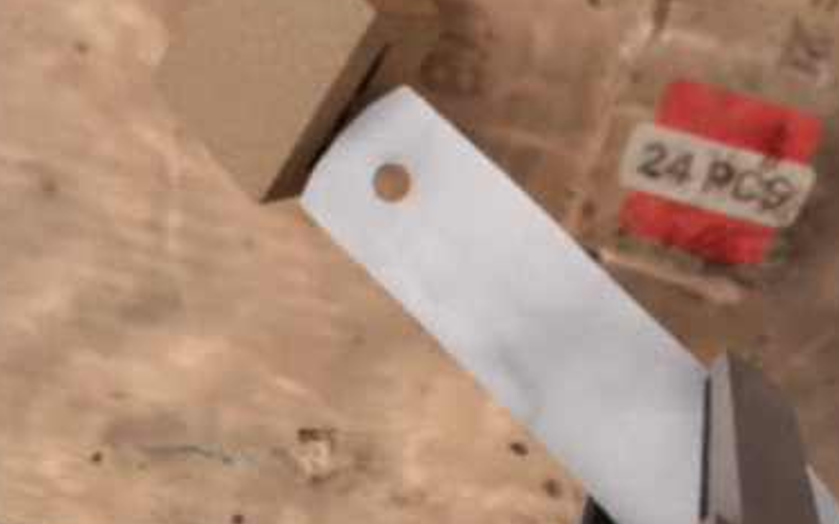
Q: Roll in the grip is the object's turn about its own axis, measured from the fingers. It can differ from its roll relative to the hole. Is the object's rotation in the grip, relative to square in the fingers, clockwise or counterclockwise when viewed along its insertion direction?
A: Clockwise

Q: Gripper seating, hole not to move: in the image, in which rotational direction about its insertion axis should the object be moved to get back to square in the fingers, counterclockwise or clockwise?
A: Counterclockwise

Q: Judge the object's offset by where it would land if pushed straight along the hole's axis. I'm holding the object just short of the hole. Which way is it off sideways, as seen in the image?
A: Left.

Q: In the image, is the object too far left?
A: Yes

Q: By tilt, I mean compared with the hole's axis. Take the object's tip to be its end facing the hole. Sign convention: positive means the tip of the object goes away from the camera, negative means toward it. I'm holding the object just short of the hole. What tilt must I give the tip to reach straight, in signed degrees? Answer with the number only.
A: 5

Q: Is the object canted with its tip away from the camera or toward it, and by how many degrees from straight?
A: Tip toward the camera, 5°

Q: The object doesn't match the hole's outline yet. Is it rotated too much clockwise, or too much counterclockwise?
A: It's rotated too much clockwise.
